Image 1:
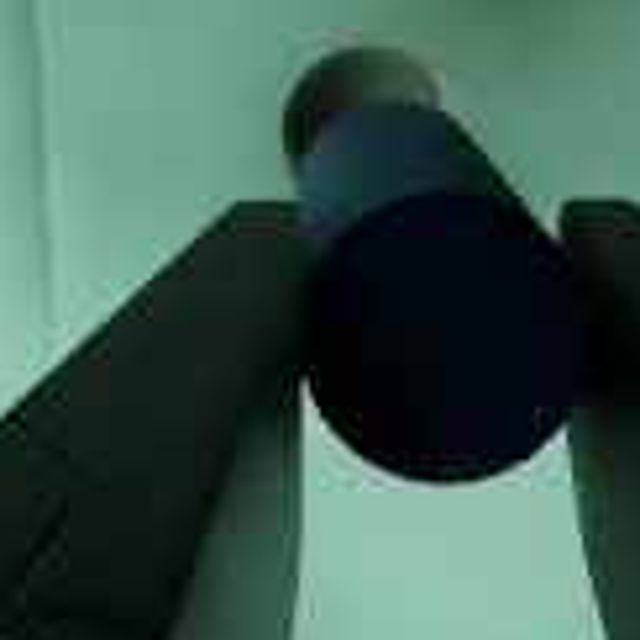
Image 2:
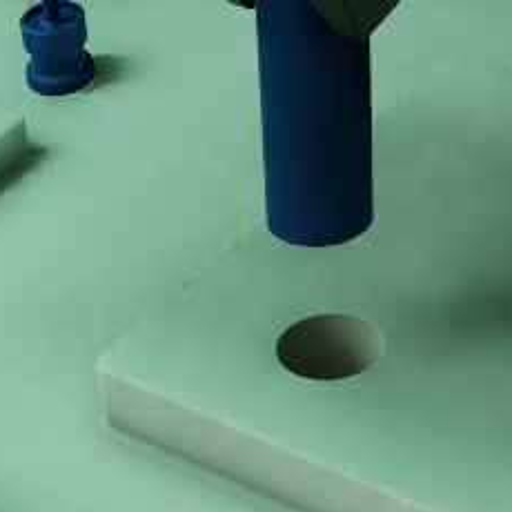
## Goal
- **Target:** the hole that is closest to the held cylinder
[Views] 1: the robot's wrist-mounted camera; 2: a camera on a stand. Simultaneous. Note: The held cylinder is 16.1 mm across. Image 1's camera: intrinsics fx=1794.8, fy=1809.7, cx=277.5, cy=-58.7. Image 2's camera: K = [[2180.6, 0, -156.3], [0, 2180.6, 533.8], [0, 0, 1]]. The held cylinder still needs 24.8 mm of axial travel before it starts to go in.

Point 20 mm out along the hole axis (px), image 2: (322, 246)
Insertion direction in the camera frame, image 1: [-0.03, -0.11, 0.99]
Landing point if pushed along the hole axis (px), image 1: (369, 133)
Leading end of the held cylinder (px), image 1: (393, 197)
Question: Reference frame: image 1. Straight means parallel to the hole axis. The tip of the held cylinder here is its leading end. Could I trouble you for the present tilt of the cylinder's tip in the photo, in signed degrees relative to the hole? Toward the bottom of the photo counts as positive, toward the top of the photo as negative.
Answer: +5.1°
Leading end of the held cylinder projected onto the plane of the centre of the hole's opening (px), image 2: (328, 345)
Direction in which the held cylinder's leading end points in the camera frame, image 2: [0.16, 0.78, 0.61]
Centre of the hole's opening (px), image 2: (329, 345)
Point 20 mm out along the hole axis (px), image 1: (390, 182)
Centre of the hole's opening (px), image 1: (371, 132)
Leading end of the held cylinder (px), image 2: (319, 221)
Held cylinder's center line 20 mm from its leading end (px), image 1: (410, 242)
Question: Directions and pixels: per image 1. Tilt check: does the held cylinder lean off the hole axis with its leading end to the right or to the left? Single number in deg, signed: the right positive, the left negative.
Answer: 2.1
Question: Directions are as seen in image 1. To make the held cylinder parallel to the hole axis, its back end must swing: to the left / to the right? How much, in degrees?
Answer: 2.1 degrees right
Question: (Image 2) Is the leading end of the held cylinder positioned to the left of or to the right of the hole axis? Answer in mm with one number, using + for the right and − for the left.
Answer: -0.2
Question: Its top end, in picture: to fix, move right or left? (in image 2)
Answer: left
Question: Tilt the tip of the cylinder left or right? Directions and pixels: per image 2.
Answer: Right
